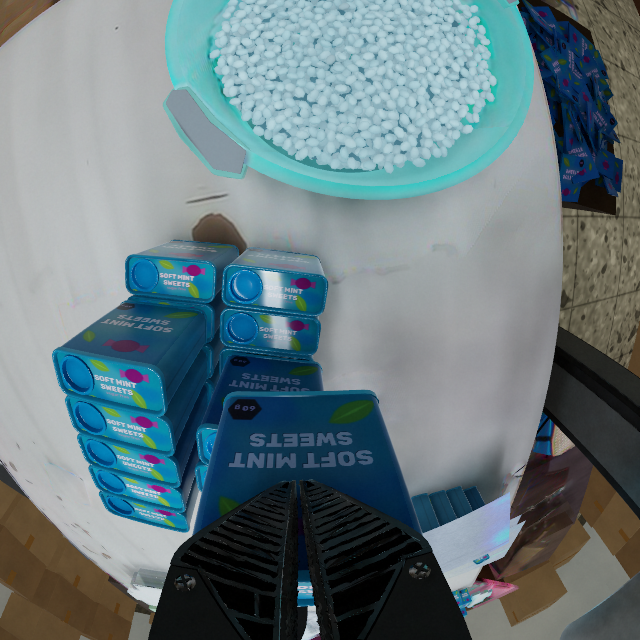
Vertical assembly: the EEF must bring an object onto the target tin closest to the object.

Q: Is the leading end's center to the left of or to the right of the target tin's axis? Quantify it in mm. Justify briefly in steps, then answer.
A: Leading end at (301, 416), target tin at (269, 333)
Gap along the axis ≈ 100.4 mm
Pushed straight on, it lands at (298, 341)
Its miss has a component of 29.8 px to the right
Scale that way ≈ 1.2 px/mm
Offset = 29.8 / 1.2 = 24.8 mm
Final answer: right, 24.8 mm
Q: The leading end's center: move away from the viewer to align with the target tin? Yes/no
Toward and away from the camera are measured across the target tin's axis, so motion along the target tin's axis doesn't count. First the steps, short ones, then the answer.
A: Leading end at (301, 416), target tin at (269, 333)
Gap along the axis ≈ 100.4 mm
Pushed straight on, it lands at (298, 341)
Its miss has a component of 6.3 px away from the viewer
Scale that way ≈ 1.1 px/mm
Offset = 6.3 / 1.1 = 5.7 mm
Final answer: no
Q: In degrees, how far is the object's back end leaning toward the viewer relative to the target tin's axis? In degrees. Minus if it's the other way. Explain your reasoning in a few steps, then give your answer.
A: If it were straight, the object would be seen about 38° from end-on
It's seen about 42° from end-on
Its back end leans 42 - 38 = 4° away from the viewer, so its leading end points toward the viewer
Final answer: -4
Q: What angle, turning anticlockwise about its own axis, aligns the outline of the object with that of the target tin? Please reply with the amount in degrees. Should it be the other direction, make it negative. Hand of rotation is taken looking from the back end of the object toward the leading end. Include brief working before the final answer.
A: Across its leading end, its midline runs from (226, 415) to (375, 413)
Matched to the target tin, that would run from (225, 408) to (374, 420)
So it's rolled about 8° anticlockwise
Final answer: -8
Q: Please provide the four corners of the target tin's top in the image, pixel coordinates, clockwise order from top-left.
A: (220, 306), (323, 318), (316, 357), (219, 346)
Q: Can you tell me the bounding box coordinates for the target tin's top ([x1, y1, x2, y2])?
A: [219, 306, 323, 357]
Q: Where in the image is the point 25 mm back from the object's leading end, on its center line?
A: (302, 449)
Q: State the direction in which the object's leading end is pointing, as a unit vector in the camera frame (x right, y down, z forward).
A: [-0.07, -0.40, 0.91]
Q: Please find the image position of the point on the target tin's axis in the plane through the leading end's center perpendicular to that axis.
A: (256, 405)
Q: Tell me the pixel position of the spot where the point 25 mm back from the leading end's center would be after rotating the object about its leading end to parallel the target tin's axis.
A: (302, 447)
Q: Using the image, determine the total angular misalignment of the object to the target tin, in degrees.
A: 3°
